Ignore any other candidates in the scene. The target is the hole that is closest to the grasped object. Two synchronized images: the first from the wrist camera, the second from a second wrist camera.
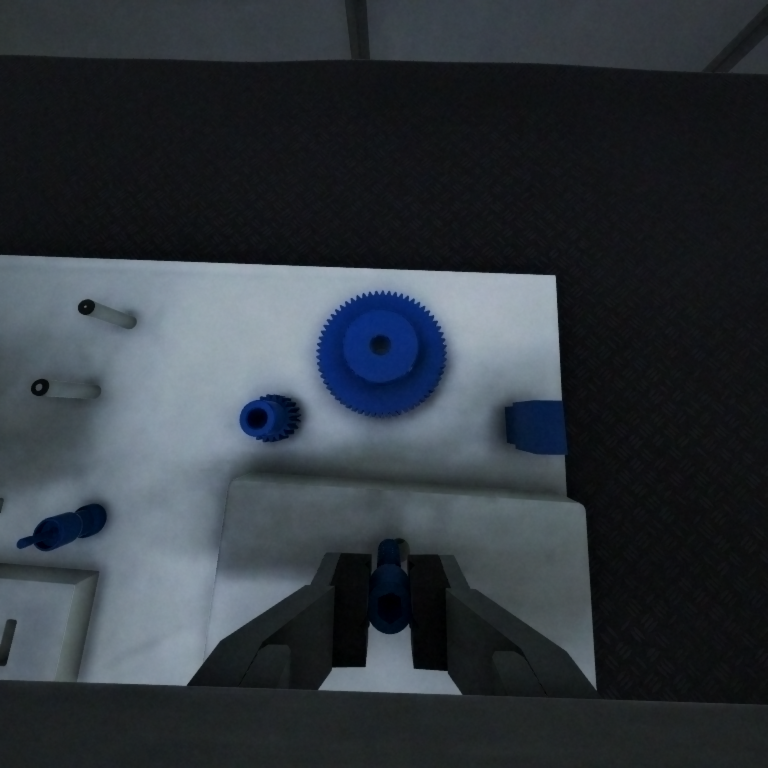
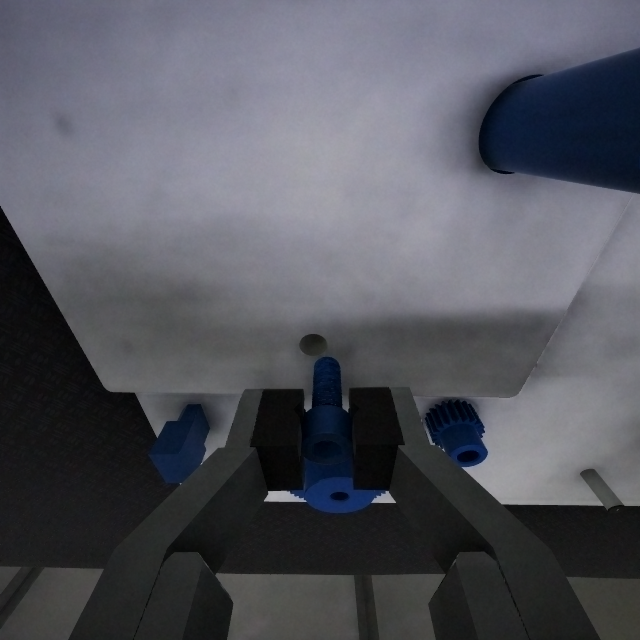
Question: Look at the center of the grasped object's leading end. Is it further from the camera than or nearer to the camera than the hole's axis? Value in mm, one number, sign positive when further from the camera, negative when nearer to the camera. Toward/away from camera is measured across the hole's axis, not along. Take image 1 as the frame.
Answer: -3.8

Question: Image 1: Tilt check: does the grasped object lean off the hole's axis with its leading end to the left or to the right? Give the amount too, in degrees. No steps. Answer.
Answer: 1 deg left

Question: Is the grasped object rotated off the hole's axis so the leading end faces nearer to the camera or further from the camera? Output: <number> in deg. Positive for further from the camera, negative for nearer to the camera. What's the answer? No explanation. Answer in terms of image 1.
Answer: 0

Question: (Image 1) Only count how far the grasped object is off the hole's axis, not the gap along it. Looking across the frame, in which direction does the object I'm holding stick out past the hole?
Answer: To the left.

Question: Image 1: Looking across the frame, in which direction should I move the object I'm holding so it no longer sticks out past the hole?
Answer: To the right.
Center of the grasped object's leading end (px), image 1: [388, 549]
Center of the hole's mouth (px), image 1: [399, 550]
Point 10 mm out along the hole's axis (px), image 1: [400, 566]
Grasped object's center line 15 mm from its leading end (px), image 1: [389, 575]
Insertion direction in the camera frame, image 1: [0.02, 0.14, 0.99]
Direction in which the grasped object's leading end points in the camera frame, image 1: [0.01, 0.15, 0.99]
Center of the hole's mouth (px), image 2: [313, 345]
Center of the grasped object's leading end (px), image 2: [327, 366]
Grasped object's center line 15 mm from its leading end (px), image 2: [327, 405]
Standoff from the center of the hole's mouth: 6.2 mm
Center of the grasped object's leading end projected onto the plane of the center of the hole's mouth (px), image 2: [326, 353]
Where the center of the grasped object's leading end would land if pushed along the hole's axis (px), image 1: [388, 540]
